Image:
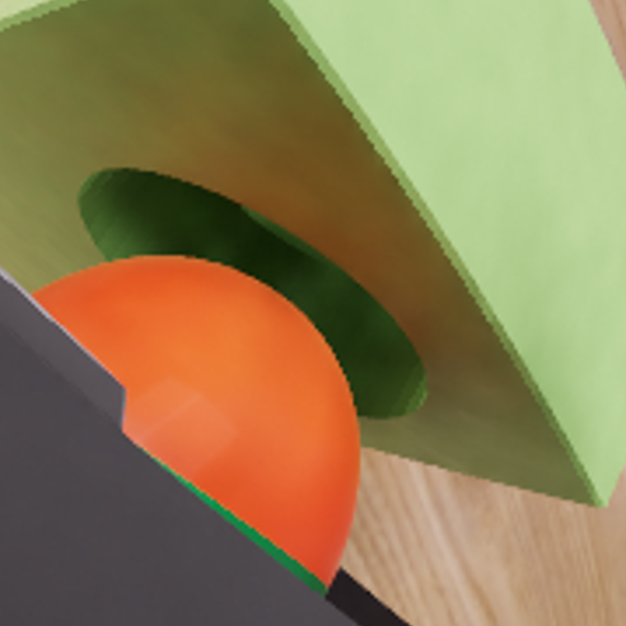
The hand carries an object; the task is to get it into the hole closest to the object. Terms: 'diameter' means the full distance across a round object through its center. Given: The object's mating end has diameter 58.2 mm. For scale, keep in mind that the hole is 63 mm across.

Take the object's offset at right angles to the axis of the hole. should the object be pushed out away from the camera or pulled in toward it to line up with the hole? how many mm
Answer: pushed out away from the camera, 11.4 mm
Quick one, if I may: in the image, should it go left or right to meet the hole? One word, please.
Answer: left
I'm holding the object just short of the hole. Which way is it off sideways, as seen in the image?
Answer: Right.
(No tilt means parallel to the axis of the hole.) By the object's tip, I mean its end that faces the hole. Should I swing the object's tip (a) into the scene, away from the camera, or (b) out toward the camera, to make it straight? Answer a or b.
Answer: a
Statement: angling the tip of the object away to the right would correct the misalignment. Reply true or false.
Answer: false
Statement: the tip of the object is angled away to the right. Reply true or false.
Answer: true
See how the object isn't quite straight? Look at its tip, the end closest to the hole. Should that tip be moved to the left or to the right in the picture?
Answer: Left
